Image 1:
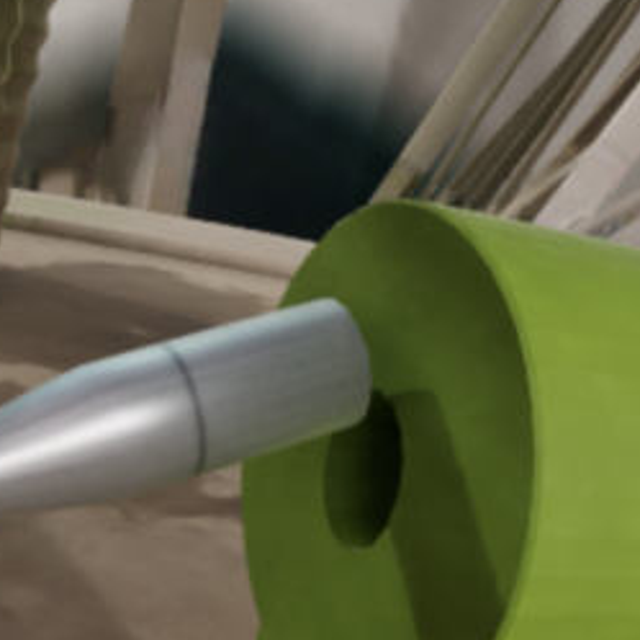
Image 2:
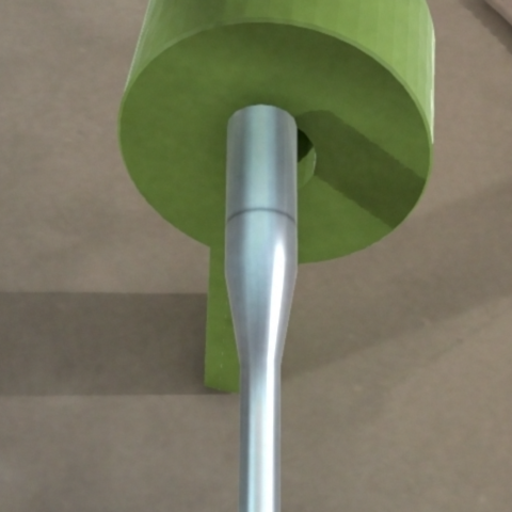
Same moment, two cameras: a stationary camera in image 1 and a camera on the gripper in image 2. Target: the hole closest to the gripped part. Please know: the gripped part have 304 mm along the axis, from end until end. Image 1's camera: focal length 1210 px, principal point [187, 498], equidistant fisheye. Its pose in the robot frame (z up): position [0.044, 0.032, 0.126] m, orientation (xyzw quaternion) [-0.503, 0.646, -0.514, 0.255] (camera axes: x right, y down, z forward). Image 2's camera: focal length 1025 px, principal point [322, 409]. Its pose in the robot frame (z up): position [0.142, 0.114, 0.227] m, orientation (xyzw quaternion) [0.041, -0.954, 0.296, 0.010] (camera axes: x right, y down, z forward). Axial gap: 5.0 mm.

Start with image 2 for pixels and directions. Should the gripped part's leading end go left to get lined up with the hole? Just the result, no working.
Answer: No

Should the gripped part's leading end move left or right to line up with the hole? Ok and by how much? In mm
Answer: Right, 3.4 mm

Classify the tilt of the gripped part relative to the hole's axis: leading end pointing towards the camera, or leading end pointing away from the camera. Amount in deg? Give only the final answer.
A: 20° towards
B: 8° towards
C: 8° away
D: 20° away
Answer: A

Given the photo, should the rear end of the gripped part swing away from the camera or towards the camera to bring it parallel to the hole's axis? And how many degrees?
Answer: Towards, 20°

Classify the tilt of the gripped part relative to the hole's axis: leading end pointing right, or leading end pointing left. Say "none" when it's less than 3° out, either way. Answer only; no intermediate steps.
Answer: Left

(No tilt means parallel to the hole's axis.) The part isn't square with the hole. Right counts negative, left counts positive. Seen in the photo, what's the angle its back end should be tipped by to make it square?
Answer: 7°

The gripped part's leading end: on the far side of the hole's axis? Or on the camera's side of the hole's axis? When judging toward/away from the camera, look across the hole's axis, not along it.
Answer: Camera's side

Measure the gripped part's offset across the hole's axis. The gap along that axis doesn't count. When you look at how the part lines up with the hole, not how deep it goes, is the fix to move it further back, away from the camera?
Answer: Yes
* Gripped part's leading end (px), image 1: [339, 361]
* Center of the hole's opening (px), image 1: [360, 470]
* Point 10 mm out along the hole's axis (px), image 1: [286, 465]
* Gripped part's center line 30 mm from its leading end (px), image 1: [98, 441]
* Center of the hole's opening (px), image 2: [274, 157]
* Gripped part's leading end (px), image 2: [262, 125]
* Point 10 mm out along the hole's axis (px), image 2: [269, 192]
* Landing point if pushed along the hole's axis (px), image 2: [264, 108]
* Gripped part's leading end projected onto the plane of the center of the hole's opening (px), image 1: [376, 365]
